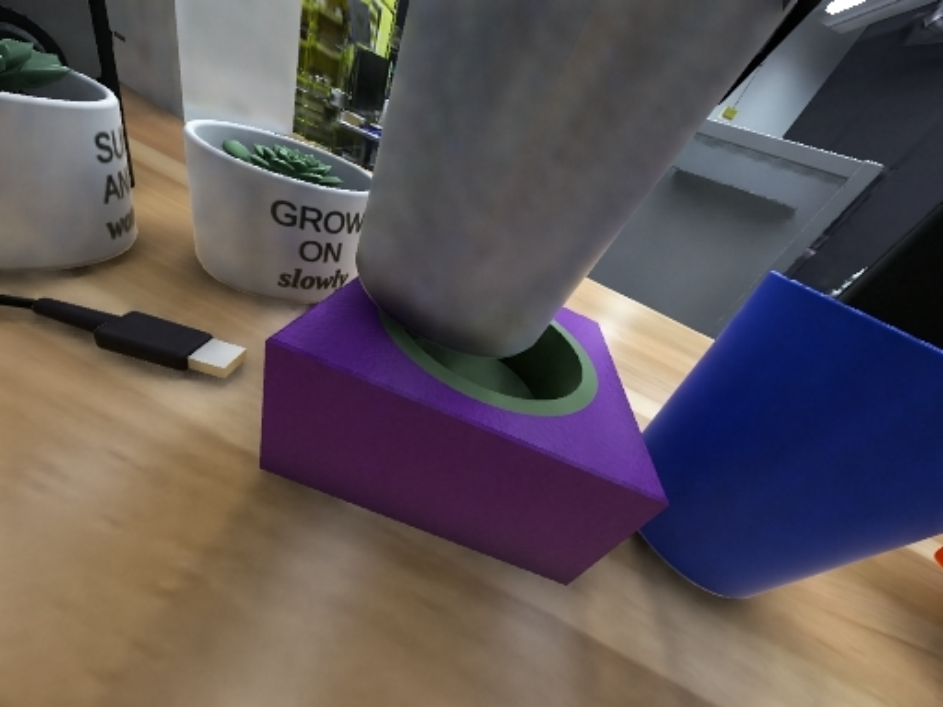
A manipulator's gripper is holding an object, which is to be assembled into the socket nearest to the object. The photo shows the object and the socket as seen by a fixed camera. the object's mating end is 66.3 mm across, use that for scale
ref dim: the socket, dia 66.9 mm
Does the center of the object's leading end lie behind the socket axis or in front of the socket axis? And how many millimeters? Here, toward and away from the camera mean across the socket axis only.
Behind, 3.4 mm
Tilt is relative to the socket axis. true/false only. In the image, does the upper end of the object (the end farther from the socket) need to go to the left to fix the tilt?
true
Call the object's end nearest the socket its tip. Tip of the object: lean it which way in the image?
Right
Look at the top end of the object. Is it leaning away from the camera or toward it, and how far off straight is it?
Toward the camera, 3.4 degrees
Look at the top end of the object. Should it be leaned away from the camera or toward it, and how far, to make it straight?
Away from the camera, 3.4 degrees
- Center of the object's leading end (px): (451, 295)
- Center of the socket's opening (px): (493, 328)
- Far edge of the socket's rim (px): (502, 294)
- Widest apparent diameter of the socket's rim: 202 px
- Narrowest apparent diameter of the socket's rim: 93 px
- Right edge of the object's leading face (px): (531, 337)
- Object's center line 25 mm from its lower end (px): (482, 228)
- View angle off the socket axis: 63.8 degrees
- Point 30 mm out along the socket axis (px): (534, 246)
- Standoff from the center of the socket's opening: 3.3 mm
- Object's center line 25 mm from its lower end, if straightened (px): (478, 224)
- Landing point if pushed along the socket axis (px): (448, 303)
